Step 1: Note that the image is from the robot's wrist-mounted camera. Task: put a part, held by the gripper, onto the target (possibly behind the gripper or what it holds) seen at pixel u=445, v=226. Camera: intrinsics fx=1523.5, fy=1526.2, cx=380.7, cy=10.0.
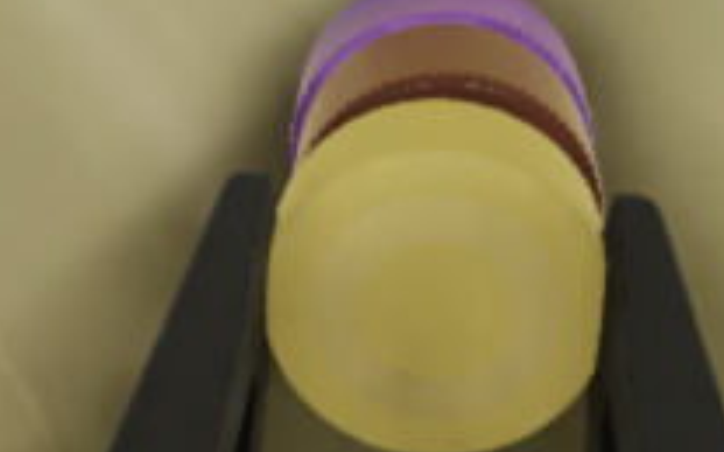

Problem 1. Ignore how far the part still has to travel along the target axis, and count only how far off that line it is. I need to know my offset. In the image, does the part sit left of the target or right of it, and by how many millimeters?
Left of it, 1 mm

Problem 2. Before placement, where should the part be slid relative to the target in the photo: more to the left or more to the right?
It should be slid more to the right.

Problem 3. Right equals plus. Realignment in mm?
1 mm

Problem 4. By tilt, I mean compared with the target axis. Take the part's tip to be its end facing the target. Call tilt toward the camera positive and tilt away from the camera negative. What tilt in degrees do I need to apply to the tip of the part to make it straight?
-3°
